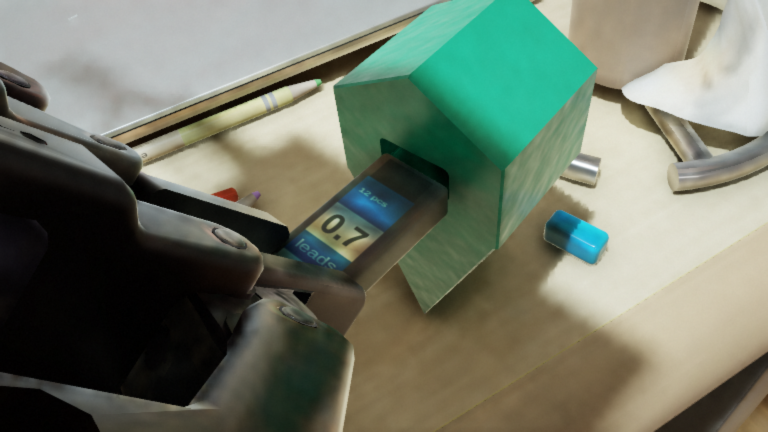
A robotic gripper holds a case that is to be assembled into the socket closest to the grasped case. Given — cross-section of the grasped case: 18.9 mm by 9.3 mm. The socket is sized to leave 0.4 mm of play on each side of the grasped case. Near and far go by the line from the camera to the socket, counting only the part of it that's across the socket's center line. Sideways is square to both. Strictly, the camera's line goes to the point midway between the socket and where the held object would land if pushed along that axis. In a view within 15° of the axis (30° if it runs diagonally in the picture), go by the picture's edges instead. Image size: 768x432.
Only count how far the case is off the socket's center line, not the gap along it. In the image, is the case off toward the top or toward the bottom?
Bottom
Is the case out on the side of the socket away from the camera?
No
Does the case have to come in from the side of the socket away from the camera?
No
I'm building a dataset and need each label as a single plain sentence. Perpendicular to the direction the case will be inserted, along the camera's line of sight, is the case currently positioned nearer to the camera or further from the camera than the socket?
It is positioned nearer to the camera.
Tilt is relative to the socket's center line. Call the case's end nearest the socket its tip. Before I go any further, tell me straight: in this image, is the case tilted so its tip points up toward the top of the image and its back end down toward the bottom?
No
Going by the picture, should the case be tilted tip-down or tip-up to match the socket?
tip-up
